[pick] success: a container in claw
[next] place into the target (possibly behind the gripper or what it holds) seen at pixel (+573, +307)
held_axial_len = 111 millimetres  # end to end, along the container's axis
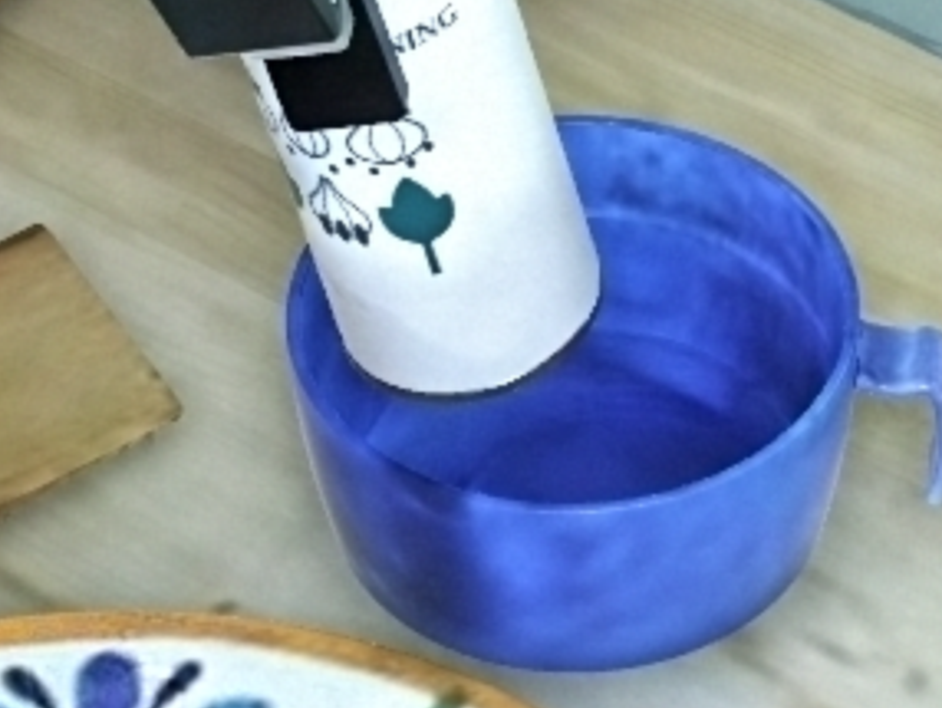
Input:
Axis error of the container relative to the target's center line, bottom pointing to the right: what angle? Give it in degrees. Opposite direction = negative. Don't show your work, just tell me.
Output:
11

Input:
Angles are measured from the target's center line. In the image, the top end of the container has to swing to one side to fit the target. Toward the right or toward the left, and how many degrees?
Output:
Toward the right, 11°

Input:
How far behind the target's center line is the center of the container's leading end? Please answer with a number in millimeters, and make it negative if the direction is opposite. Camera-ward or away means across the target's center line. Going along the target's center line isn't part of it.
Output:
-15

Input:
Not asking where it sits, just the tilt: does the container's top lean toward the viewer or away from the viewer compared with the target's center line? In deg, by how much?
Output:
2° toward

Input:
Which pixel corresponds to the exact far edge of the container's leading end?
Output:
[468, 208]

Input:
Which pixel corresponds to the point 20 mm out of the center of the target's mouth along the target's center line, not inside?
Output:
[570, 230]

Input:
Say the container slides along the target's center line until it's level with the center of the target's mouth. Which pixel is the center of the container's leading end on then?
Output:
[475, 366]

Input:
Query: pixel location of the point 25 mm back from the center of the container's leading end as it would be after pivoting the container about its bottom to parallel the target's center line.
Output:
[468, 206]

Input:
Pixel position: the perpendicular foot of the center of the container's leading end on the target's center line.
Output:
[571, 246]
